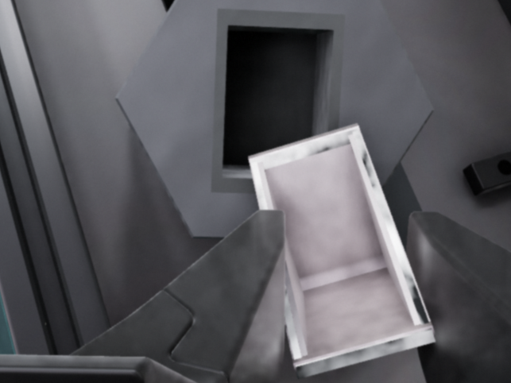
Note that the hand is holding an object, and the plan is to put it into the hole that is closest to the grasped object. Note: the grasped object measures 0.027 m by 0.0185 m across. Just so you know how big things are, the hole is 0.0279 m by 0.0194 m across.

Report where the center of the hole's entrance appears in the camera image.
[277, 104]

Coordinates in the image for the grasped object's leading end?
[325, 216]

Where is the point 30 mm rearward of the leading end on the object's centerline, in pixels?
[337, 265]

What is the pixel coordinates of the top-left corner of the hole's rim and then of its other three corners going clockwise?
[227, 25], [333, 29], [325, 180], [222, 177]

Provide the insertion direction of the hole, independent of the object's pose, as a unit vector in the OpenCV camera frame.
[-0.07, -0.14, 0.99]

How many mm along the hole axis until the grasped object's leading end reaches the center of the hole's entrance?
Unclear when looking along the axis: probably 5 to 19 mm. A side view would help.

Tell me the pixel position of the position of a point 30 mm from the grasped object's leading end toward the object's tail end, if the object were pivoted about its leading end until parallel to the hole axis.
[368, 264]

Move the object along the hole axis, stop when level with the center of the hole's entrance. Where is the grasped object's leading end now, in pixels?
[310, 199]

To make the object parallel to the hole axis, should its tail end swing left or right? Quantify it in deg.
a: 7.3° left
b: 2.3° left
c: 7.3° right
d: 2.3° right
c

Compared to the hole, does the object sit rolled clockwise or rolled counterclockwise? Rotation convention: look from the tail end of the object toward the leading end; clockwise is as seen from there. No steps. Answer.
Counterclockwise

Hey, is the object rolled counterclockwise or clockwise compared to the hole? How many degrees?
Counterclockwise, 19.8°

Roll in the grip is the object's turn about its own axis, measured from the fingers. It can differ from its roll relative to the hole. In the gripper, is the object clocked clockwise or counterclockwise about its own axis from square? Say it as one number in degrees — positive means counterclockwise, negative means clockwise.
17.4

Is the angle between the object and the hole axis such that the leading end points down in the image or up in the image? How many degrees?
Up, 0.3°

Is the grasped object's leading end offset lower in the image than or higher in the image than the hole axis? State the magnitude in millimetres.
Lower, 17.9 mm

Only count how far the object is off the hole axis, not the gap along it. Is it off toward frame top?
No
